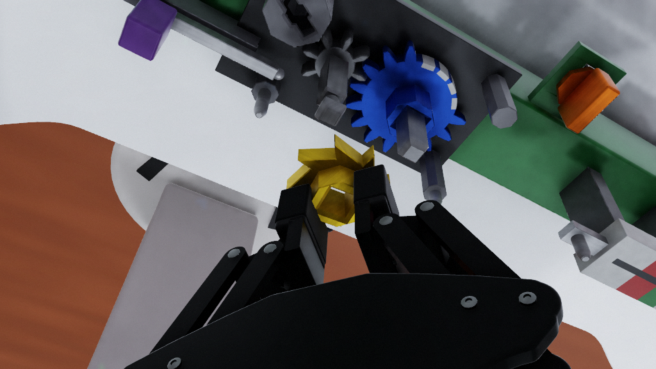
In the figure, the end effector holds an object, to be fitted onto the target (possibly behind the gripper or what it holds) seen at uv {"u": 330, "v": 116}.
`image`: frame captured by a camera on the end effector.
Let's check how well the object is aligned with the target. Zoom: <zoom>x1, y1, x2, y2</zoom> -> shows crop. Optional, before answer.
<zoom>230, 70, 420, 260</zoom>
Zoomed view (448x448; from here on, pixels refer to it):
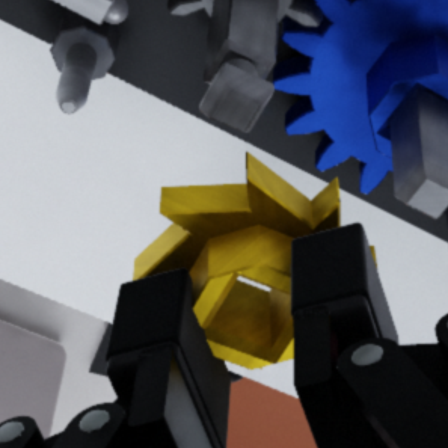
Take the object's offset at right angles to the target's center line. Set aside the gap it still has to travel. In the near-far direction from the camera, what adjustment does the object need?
Move it nearer the camera.
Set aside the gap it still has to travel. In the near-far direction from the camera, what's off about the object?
It's too far from the camera.
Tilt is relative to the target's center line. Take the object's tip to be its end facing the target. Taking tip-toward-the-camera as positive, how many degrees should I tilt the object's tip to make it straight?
2 degrees
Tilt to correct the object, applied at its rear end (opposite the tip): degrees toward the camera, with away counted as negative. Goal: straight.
-2°
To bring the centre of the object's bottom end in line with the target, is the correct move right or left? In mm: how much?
4.0 mm left
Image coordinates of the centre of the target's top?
[235, 110]
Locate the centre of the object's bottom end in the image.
[254, 251]
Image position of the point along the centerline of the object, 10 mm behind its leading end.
[255, 299]
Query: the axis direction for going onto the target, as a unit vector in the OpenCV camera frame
[0.05, -0.63, 0.77]
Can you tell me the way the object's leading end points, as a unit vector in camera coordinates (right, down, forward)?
[0.00, -0.61, 0.79]
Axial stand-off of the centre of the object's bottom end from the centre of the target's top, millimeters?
19.3 mm
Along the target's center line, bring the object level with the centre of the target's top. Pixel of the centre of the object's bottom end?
[259, 167]
